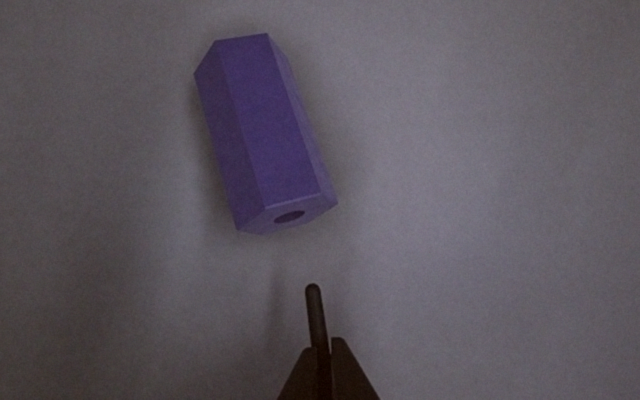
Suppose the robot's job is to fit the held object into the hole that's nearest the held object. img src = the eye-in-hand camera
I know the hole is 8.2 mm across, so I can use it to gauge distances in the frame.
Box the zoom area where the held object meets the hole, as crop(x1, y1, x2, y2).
crop(200, 160, 430, 390)
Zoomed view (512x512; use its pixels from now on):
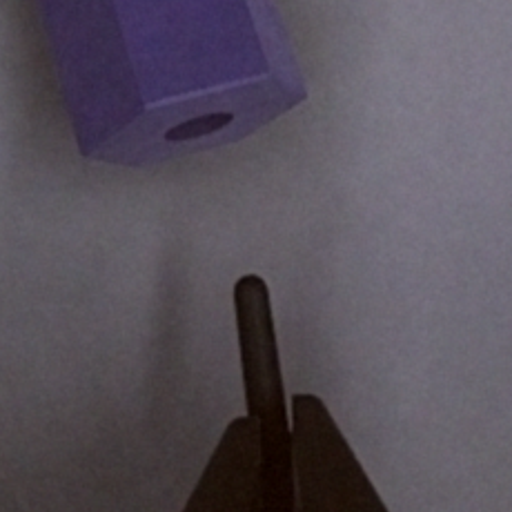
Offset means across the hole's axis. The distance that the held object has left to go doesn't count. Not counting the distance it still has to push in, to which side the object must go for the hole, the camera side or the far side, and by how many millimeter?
To the camera side, 8 mm.
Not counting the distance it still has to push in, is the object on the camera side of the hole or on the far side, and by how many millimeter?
On the far side, 8 mm.
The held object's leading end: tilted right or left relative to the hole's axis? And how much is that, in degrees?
right, 9.4 degrees
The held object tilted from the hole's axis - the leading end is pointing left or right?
right
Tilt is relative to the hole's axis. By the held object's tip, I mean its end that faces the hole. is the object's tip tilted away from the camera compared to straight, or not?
no
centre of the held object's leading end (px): (248, 275)
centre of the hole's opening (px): (199, 127)
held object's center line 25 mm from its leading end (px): (276, 480)
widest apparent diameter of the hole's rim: 73 px
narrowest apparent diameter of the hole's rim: 19 px
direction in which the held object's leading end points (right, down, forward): [-0.13, -0.99, -0.09]
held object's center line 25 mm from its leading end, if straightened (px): (318, 498)
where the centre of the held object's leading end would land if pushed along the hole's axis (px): (206, 141)
